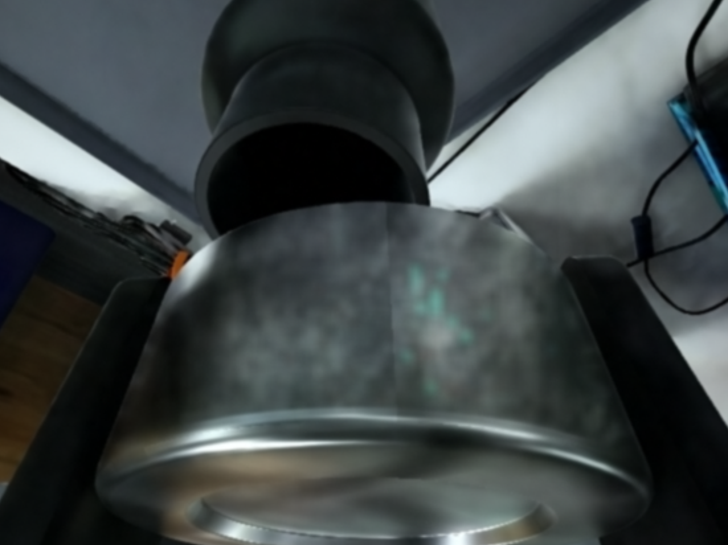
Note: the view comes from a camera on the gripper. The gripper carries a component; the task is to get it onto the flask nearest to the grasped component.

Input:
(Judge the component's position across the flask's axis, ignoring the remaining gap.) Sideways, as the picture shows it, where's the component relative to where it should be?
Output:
Too far right
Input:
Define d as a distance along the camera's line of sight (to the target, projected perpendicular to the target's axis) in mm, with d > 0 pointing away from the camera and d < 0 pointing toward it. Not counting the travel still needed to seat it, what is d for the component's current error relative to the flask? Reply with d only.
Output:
-5.4
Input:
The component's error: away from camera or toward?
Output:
Toward the camera.
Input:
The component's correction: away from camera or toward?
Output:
Away from the camera.
